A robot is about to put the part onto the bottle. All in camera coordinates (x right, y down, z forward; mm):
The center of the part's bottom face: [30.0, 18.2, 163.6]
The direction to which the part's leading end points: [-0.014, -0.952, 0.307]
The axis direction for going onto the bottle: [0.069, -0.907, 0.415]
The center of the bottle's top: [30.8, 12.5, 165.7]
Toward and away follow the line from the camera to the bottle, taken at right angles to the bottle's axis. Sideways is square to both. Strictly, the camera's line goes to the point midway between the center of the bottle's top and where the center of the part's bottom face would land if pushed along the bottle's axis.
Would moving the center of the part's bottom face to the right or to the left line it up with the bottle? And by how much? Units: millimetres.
0 mm

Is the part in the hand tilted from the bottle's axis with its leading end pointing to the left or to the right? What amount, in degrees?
Left, 4°

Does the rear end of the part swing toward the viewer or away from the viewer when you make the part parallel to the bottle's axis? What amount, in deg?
Toward, 7°
